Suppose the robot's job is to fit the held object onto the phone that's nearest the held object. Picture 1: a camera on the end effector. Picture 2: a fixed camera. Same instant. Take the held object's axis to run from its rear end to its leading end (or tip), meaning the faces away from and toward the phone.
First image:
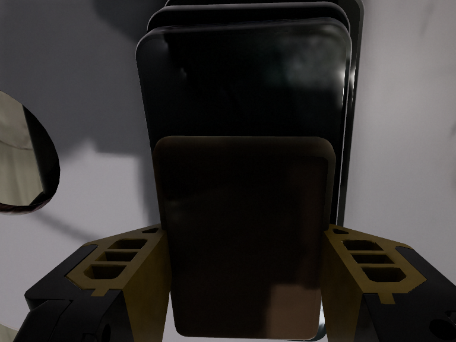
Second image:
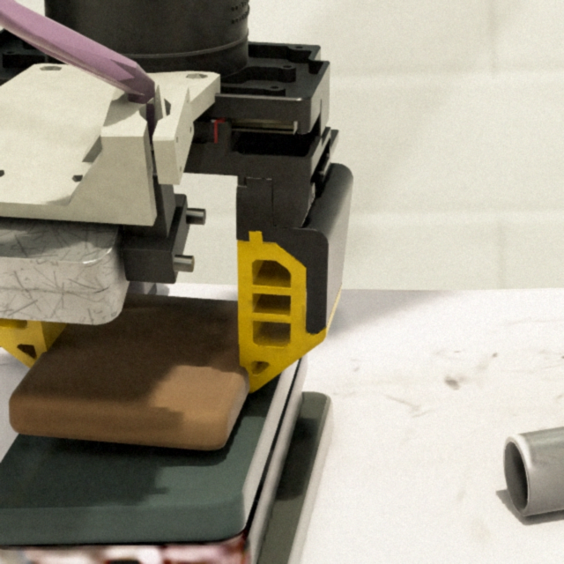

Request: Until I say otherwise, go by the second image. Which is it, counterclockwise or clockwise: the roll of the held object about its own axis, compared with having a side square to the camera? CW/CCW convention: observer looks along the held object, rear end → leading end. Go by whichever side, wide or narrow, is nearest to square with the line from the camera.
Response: clockwise
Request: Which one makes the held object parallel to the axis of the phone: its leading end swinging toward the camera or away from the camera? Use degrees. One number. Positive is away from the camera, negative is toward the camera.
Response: -1
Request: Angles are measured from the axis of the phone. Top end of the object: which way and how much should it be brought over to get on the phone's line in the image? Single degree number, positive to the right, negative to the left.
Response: -5°
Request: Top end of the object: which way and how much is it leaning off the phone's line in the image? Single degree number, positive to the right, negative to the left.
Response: 5°
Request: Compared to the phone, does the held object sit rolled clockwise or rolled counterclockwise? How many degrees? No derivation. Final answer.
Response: clockwise, 1°
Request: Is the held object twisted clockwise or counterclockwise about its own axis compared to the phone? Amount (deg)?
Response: clockwise, 1°
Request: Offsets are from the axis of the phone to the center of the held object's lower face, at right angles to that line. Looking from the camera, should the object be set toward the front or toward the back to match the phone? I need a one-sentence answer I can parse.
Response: It should be set toward the back.
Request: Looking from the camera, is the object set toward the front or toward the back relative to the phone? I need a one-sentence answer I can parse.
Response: It is set toward the front.
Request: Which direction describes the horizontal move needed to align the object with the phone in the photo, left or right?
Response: Right
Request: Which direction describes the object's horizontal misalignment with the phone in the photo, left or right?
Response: Left
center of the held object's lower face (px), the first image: [244, 238]
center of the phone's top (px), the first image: [245, 217]
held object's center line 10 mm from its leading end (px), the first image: [244, 255]
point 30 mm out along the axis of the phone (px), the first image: [237, 267]
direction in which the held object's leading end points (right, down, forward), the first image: [0.05, -0.50, 0.87]
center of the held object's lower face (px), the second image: [149, 383]
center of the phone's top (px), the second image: [155, 395]
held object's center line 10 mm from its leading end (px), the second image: [149, 352]
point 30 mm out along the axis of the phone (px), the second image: [146, 302]
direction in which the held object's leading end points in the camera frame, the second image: [-0.02, 0.94, 0.33]
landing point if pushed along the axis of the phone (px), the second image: [152, 403]
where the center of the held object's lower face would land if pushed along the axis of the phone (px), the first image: [246, 228]
